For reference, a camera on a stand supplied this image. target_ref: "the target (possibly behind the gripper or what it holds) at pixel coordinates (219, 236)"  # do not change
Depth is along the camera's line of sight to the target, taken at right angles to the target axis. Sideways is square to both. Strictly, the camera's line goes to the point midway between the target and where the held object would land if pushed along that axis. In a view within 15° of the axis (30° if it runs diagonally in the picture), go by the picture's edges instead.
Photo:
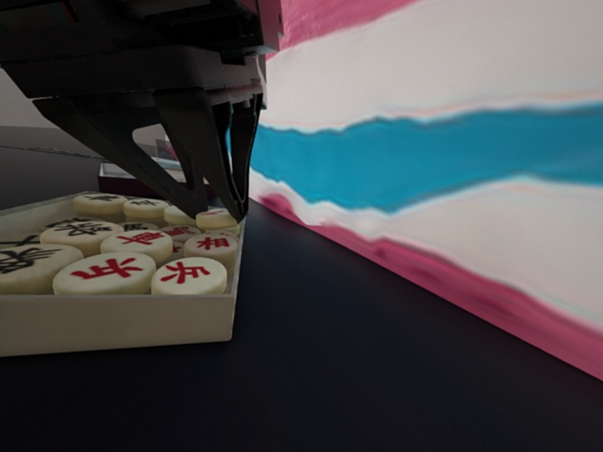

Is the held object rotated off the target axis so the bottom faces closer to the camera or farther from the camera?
Closer
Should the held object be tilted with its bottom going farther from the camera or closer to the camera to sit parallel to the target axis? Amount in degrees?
Farther, 9.5 degrees
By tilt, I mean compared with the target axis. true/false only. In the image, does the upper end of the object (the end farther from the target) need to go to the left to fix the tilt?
false
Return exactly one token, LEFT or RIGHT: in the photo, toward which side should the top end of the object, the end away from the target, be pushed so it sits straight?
RIGHT
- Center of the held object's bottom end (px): (219, 225)
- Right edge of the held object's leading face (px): (239, 223)
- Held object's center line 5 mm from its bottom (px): (218, 218)
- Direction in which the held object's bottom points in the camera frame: [0.01, 0.97, 0.22]
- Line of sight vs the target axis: 65.8 degrees
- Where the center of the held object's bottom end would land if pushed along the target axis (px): (218, 237)
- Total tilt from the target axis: 13.2 degrees
